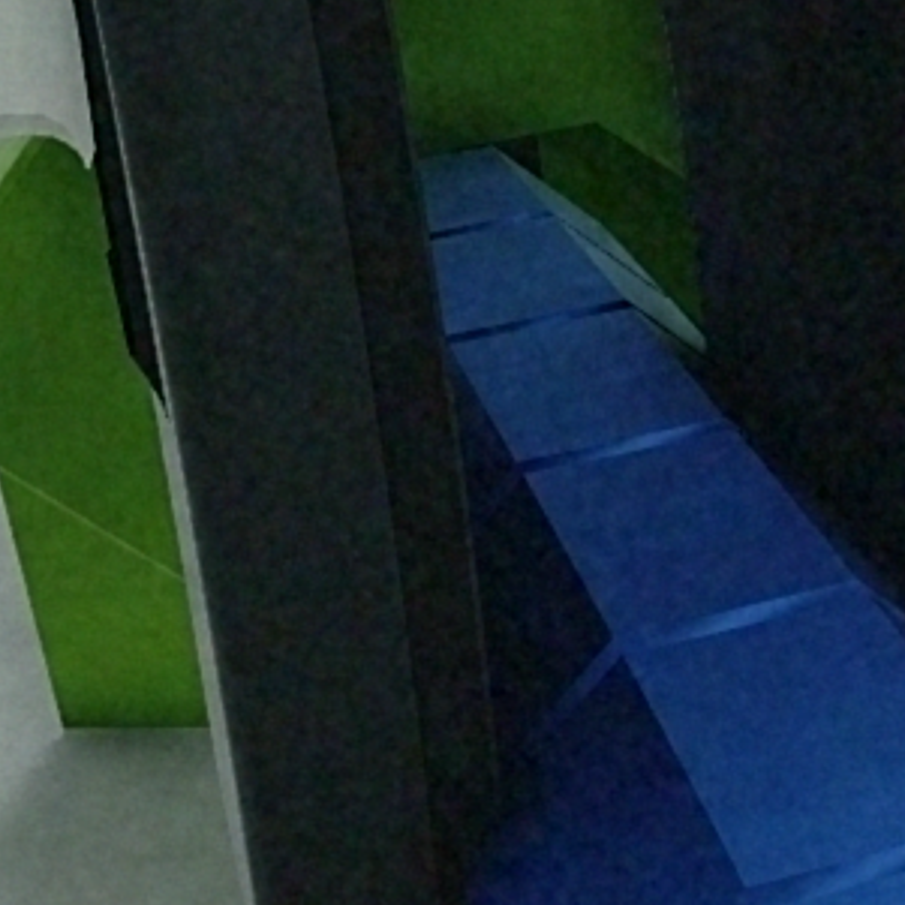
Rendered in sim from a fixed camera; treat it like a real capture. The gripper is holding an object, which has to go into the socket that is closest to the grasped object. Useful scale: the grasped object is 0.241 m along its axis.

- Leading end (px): [440, 322]
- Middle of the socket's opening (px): [557, 327]

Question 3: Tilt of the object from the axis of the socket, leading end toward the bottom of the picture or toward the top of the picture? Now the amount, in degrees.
Up, 4°

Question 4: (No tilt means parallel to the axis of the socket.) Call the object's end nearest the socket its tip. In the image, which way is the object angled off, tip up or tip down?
Tip up

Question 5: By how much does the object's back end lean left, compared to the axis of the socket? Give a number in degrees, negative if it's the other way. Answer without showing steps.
0

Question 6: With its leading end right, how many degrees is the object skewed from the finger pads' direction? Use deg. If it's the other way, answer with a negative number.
+1

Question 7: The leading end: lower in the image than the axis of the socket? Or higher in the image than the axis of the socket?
Higher

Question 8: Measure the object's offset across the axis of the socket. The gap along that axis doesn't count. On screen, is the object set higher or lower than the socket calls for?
higher
